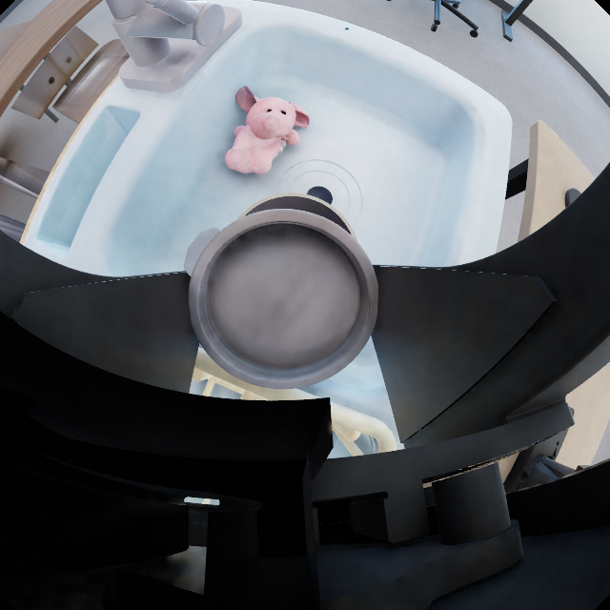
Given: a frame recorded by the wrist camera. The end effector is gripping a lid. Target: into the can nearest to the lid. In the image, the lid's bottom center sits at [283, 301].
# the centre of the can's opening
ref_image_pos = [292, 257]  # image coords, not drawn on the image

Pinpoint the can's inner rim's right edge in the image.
[356, 258]

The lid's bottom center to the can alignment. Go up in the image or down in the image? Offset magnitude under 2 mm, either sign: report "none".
up

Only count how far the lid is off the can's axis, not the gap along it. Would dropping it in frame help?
No

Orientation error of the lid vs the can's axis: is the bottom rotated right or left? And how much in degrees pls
0 degrees

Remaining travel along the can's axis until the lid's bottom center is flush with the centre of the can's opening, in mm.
Unclear when looking along the axis: roughly 16 to 30 mm. A look from the side would settle it.

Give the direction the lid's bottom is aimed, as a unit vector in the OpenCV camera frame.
[-0.08, -0.34, 0.94]

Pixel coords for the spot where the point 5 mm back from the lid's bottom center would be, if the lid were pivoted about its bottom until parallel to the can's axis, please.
[283, 300]

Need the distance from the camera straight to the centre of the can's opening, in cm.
12.9 cm

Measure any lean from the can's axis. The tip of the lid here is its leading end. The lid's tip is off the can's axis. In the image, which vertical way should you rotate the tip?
Down

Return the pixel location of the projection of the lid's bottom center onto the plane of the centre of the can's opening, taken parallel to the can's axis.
[282, 303]

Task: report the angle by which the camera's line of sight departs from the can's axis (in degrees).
11 degrees

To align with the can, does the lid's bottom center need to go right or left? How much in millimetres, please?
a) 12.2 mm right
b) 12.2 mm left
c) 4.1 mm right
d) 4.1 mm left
c

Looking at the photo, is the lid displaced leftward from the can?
Yes

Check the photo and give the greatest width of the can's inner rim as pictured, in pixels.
130 px

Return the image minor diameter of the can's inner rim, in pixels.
126 px

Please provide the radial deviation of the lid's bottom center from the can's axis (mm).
21.1 mm
